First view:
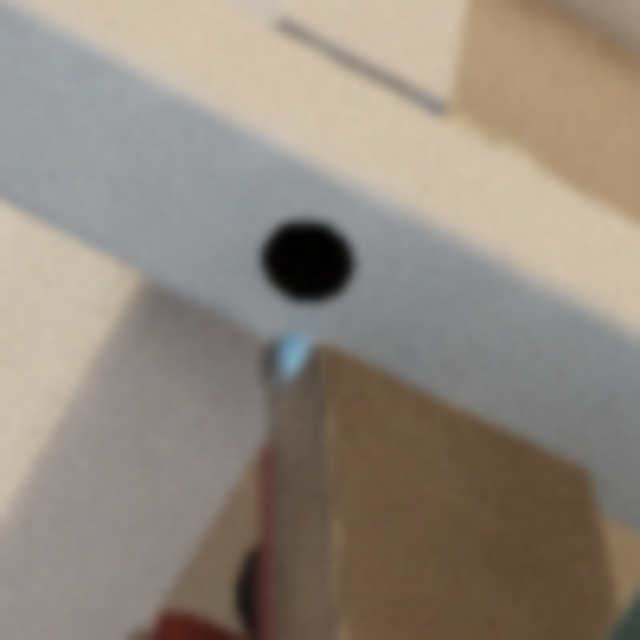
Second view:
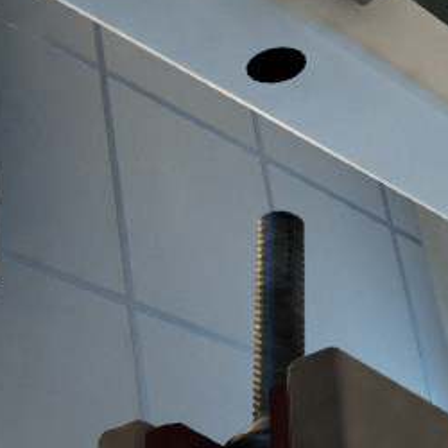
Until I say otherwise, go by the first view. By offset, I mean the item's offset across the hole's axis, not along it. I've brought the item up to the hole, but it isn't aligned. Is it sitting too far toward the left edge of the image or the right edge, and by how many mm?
The right edge, 0.9 mm

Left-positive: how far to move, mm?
0.9 mm

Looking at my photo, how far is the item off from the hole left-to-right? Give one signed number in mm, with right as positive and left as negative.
+0.9 mm

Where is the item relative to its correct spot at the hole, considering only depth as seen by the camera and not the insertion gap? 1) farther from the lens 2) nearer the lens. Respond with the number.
2

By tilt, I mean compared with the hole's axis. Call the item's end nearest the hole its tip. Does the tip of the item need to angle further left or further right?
Further right
